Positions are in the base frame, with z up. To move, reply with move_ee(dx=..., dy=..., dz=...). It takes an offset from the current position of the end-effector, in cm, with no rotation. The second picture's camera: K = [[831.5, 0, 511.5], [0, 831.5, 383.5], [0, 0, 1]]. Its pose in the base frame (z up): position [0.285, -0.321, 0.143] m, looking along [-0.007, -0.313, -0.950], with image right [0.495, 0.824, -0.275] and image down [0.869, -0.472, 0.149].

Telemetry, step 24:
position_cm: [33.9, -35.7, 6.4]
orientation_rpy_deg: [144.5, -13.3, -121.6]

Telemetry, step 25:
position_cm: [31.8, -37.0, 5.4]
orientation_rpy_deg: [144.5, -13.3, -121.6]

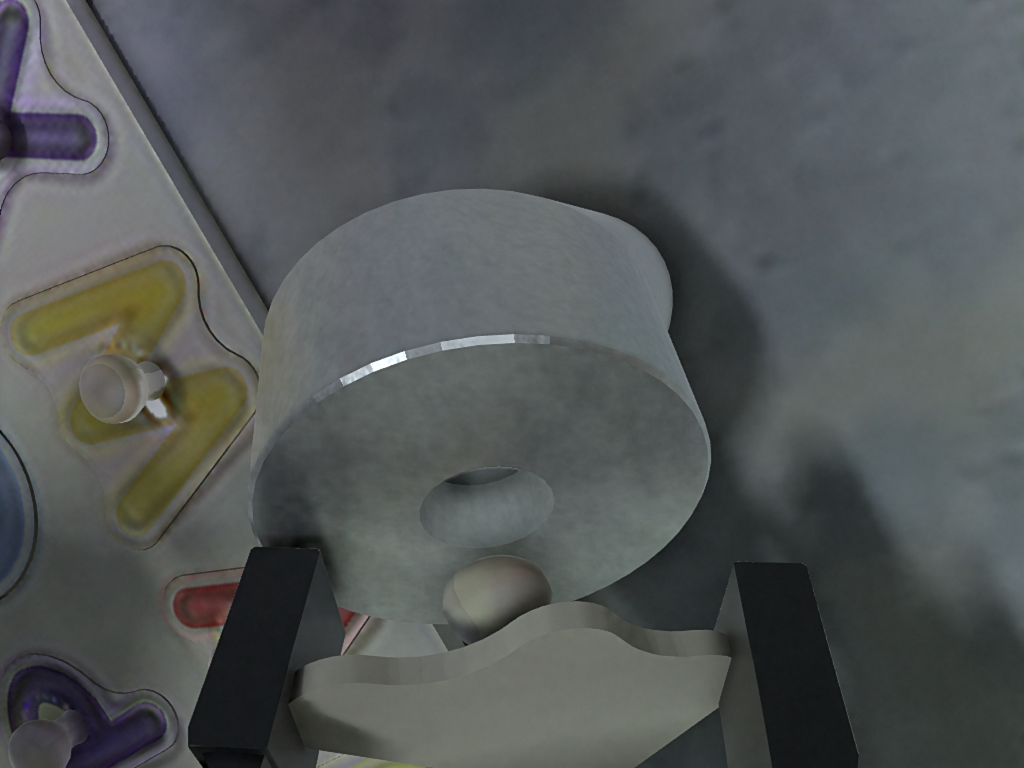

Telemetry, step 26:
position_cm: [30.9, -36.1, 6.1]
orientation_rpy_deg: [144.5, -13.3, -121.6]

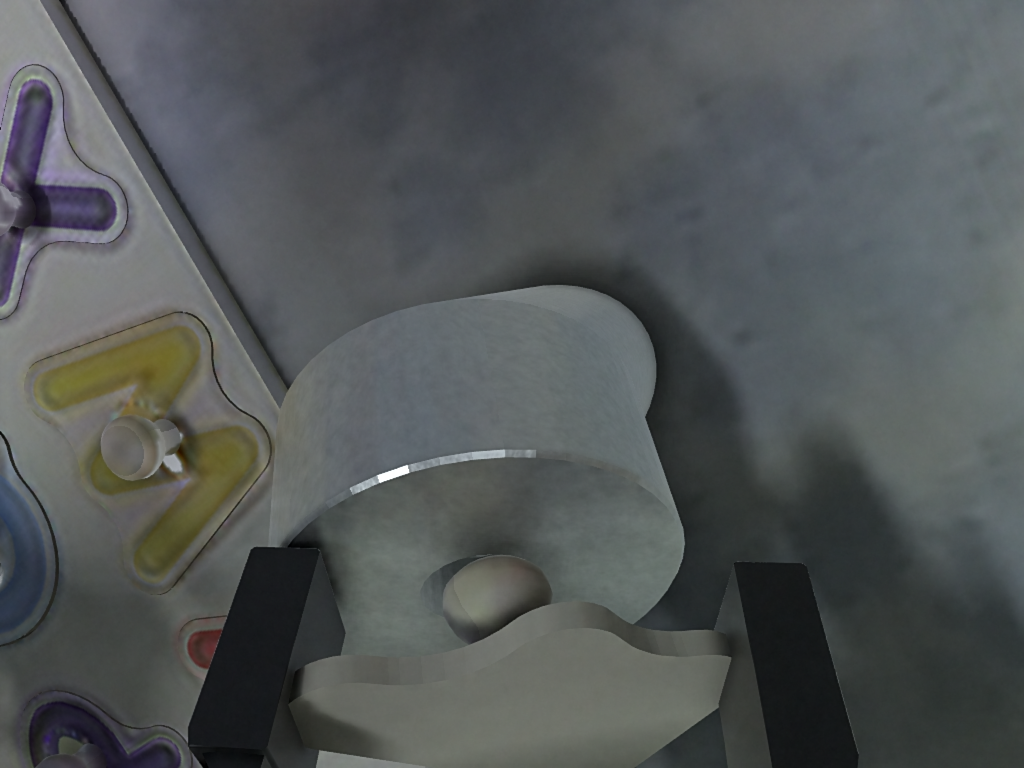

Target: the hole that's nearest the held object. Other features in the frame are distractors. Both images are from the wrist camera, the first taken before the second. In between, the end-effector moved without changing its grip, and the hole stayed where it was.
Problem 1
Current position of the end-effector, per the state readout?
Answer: [30.9, -36.1, 6.1]
